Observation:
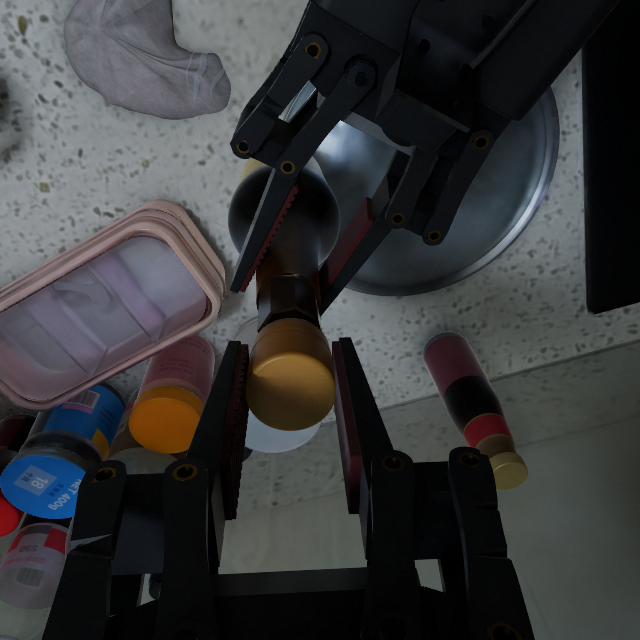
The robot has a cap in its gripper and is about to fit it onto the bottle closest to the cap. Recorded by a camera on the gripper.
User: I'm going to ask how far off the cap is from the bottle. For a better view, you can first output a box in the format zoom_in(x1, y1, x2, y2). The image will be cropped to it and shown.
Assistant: zoom_in(210, 270, 360, 420)
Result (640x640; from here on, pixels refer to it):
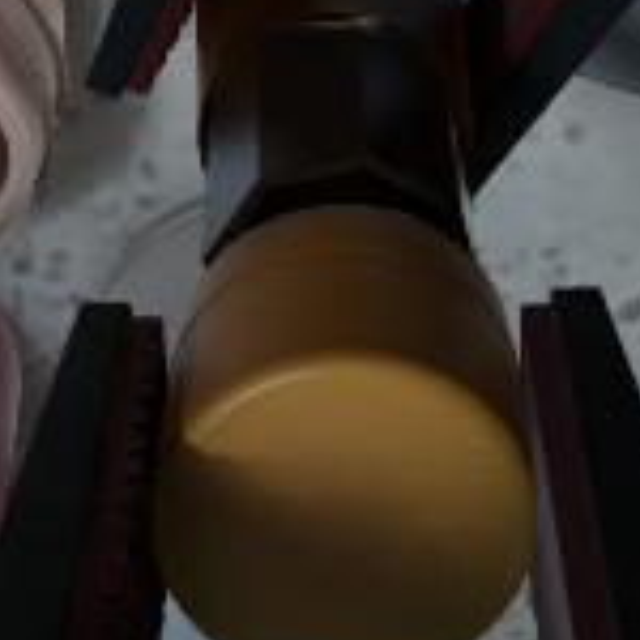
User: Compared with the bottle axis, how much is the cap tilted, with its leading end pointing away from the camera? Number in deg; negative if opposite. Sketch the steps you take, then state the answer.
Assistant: Leading end at (344, 355)
30 mm back along its center line: (345, 517)
If it were straight, that would be at (353, 549)
The difference has a component of 30.8 px nearer to the camera
At about 9.1 px/mm, that's 30.8 / 9.1 = 3.4 mm
Its back end leans asin(3.4 / 30) = 7° that way, so its leading end points further from the camera
Answer: +7
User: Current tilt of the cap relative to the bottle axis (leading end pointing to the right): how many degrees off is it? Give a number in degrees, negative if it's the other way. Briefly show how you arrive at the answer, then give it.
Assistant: Leading end at (344, 355)
30 mm back along its center line: (345, 517)
If it were straight, that would be at (353, 549)
The difference has a component of 6.4 px to the left
At about 11.59 px/mm, that's 6.4 / 11.59 = 0.6 mm
Its back end leans asin(0.6 / 30) = 1° that way, so its leading end points to the right
Answer: +1
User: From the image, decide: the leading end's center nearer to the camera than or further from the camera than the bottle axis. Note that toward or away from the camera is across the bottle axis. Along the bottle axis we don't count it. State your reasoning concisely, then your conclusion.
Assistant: Leading end at (344, 355), bottle at (343, 279)
Gap along the axis ≈ 7.4 mm
Pushed straight on, it lands at (342, 313)
Its miss has a component of 34.5 px further from the camera
Scale that way ≈ 8.35 px/mm
Offset = 34.5 / 8.35 = 4.1 mm
Answer: Further
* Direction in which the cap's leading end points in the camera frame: [-0.05, -0.41, 0.91]
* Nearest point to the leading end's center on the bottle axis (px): (345, 319)
